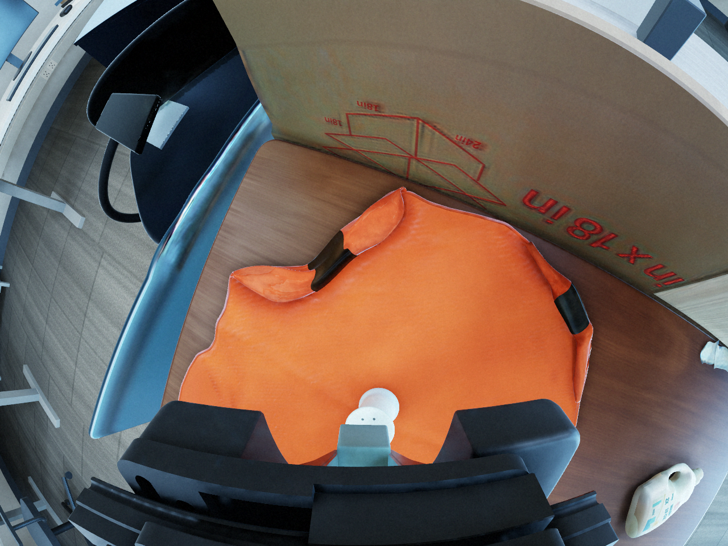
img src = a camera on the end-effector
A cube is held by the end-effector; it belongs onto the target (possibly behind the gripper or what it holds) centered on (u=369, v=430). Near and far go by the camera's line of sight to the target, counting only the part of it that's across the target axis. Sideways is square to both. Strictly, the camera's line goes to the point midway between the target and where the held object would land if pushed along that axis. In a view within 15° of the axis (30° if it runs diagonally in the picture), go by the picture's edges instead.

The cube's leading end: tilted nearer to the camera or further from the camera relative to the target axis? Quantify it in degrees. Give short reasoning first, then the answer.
Leading end at (363, 442)
20 mm back along its center line: (363, 464)
If it were straight, that would be at (356, 458)
The difference has a component of 3.0 px further from the camera
At about 1.82 px/mm, that's 3.0 / 1.82 = 1.6 mm
Its tail end leans asin(1.6 / 20) = 5° that way, so its leading end points nearer to the camera
=> Nearer, 5°
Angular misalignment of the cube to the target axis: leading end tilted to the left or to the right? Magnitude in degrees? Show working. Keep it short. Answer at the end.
Leading end at (363, 442)
20 mm back along its center line: (363, 464)
If it were straight, that would be at (356, 458)
The difference has a component of 8.6 px to the right
At about 2.16 px/mm, that's 8.6 / 2.16 = 4.0 mm
Its tail end leans asin(4.0 / 20) = 12° that way, so its leading end points to the left
=> Left, 12°
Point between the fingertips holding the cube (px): (360, 456)
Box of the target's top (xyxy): [344, 406, 394, 452]
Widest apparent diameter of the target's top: 50 px
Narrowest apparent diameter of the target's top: 45 px
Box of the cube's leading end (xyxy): [340, 423, 387, 460]
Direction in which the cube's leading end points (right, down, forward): [0.00, -0.02, 1.00]
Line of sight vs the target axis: 23°
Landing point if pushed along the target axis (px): (368, 429)
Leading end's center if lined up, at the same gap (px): (363, 443)
